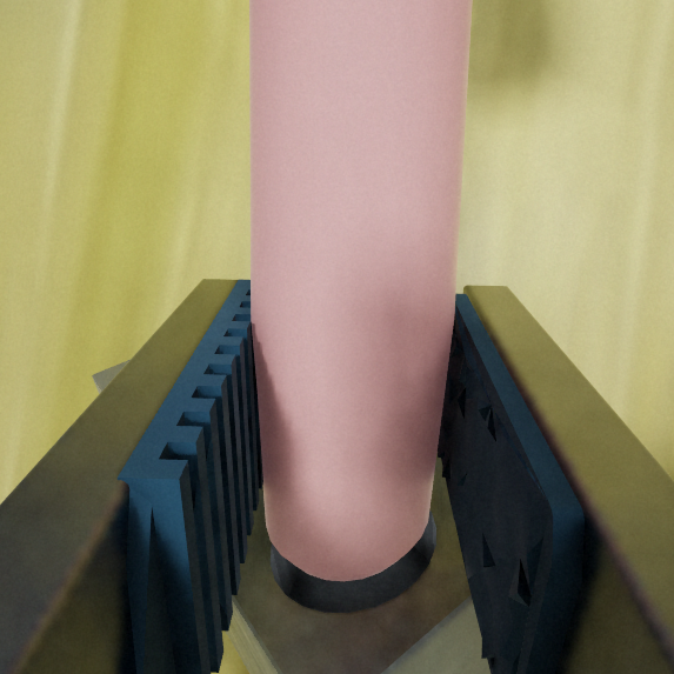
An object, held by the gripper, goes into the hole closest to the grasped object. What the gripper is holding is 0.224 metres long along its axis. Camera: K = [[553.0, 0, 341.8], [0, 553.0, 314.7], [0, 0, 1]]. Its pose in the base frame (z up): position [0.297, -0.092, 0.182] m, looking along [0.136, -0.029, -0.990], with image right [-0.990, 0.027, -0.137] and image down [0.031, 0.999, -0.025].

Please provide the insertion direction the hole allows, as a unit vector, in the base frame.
[-0.02, 0.87, -0.50]
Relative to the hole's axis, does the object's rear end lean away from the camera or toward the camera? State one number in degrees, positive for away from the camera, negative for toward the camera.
0
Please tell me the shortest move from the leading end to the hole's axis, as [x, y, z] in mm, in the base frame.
[-0.1, -0.9, -1.6]
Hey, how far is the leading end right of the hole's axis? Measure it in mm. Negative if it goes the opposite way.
-0.5
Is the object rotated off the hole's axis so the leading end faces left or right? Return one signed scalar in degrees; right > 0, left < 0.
-7
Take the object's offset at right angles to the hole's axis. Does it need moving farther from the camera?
Yes.
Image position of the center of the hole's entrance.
[352, 537]
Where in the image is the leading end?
[347, 526]
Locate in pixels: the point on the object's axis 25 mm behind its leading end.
[349, 382]
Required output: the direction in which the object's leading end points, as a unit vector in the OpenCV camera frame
[0.00, 0.89, 0.45]
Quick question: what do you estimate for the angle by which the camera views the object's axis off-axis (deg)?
42°
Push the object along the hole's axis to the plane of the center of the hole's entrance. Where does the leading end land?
[351, 547]
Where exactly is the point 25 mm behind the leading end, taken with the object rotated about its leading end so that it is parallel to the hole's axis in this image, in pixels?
[325, 386]
